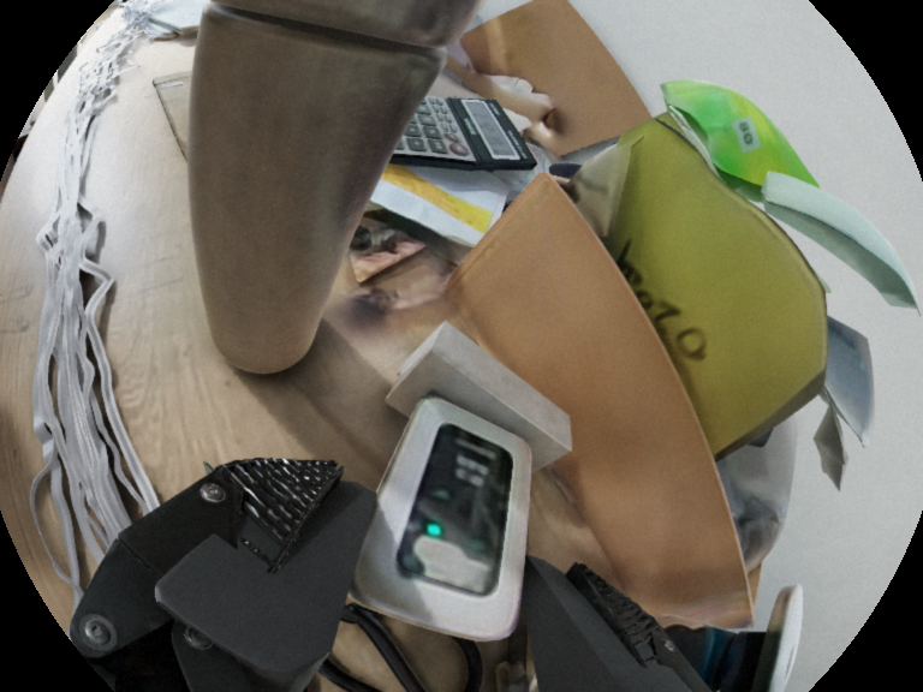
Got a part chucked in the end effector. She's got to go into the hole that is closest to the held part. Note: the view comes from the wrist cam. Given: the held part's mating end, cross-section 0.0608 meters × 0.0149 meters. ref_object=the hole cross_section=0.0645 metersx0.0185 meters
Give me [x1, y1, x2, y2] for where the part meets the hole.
[220, 210, 640, 630]
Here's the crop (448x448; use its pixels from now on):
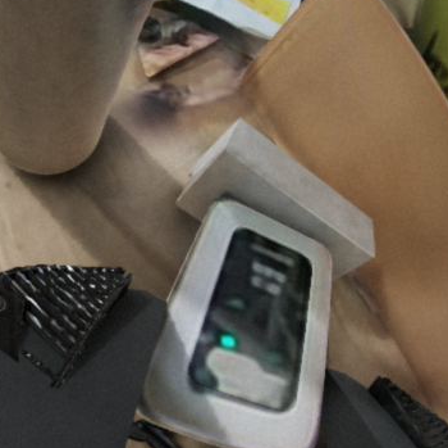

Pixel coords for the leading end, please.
(271, 228)

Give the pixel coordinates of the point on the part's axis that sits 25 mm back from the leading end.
(261, 271)

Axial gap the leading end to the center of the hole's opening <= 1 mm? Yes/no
Yes

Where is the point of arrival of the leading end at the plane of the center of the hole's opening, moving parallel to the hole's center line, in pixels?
(271, 228)

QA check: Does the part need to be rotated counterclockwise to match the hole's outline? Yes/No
No

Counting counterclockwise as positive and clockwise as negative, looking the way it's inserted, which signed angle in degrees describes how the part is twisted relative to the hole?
11°

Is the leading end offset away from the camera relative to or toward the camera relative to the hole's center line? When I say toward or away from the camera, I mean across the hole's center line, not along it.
Toward

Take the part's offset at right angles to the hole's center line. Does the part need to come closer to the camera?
No.

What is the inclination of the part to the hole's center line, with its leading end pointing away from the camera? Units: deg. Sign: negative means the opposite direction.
0
